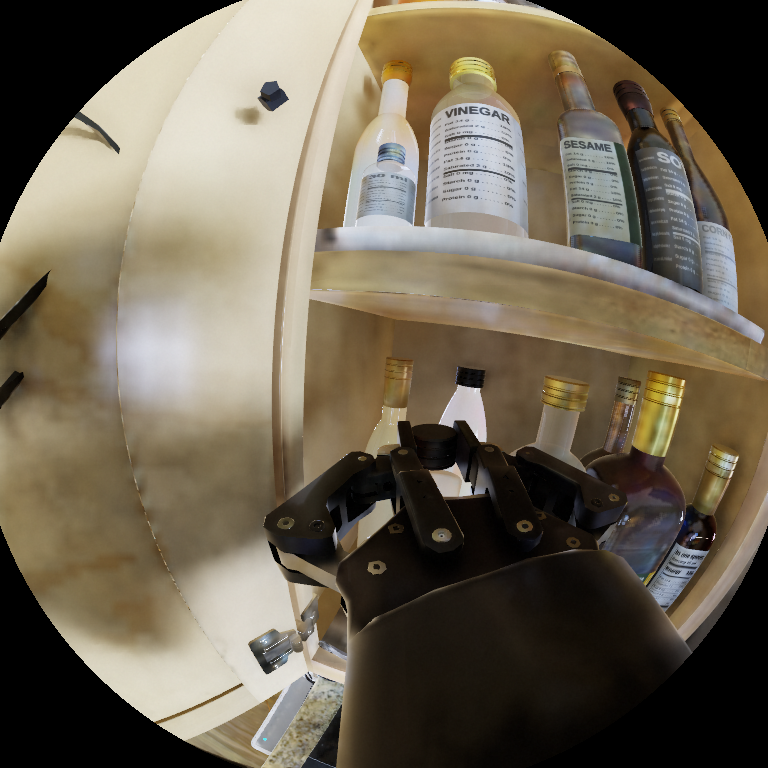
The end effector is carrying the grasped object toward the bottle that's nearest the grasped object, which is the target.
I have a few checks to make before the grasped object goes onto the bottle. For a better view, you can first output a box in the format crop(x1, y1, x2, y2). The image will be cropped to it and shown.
crop(370, 420, 480, 530)
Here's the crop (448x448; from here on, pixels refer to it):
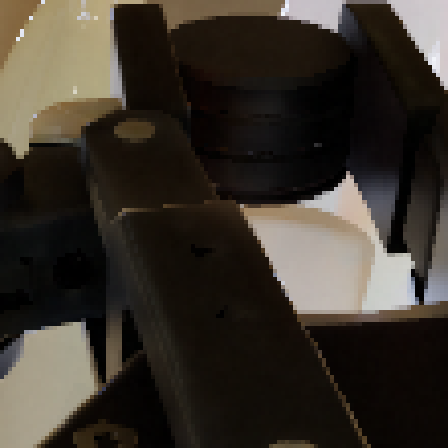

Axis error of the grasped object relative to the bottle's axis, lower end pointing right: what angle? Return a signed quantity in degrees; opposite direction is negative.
5

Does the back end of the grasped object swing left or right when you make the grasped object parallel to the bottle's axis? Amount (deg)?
right, 5 degrees
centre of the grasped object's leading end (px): (250, 162)
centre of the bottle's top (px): (295, 240)
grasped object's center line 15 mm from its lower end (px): (256, 69)
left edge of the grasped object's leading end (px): (153, 153)
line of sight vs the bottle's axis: 61 degrees
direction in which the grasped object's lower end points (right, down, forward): [0.00, 0.98, 0.18]
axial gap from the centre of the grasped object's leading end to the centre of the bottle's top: 12.3 mm
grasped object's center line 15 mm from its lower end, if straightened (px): (265, 70)
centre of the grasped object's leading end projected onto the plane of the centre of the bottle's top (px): (238, 232)
